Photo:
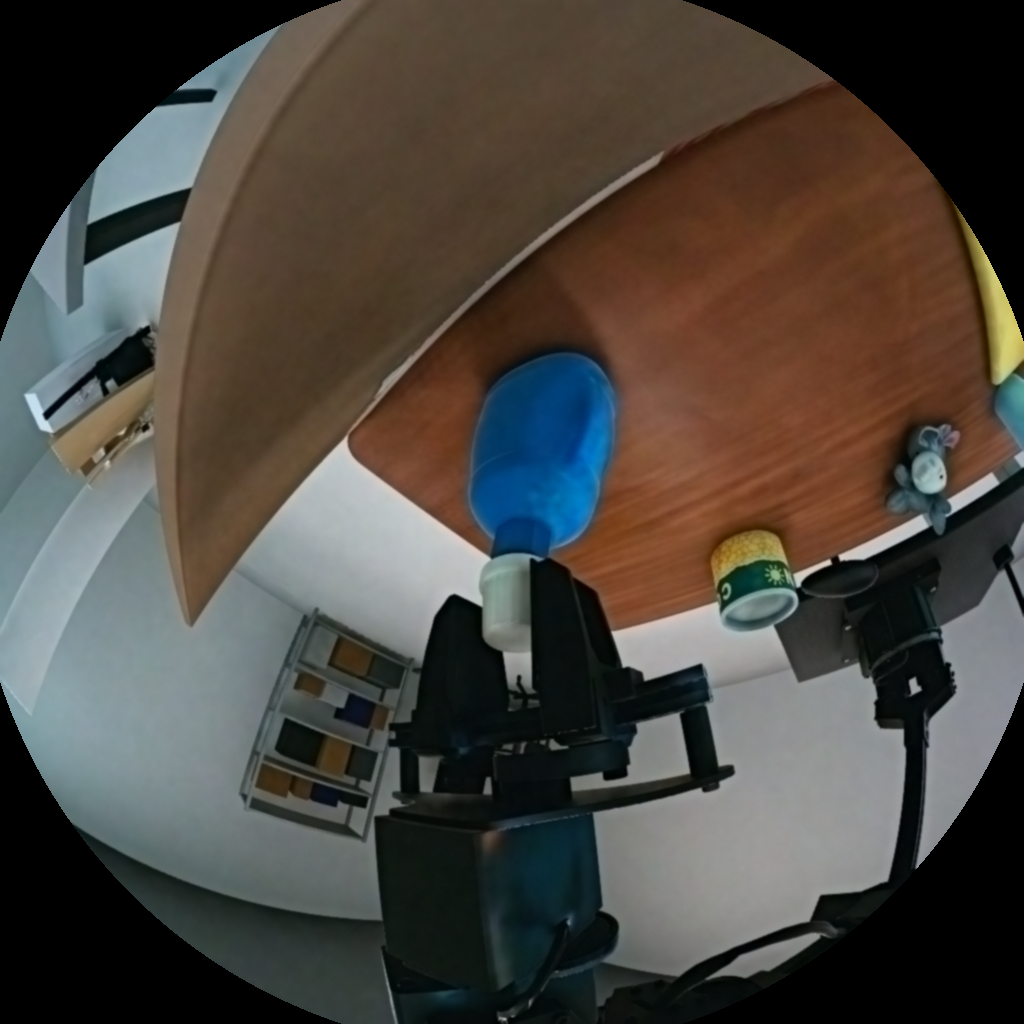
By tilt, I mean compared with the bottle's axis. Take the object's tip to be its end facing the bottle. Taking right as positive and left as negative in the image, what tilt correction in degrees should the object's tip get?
7°

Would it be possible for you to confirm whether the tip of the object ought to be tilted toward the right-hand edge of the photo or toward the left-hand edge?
It ought to be tilted toward the right-hand edge.

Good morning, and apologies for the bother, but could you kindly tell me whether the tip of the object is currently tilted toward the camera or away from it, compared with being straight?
Away

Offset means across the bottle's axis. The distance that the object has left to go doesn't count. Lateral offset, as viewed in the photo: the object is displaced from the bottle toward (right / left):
Right

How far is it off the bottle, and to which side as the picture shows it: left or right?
0.6 mm to the right

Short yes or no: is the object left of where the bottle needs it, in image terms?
No
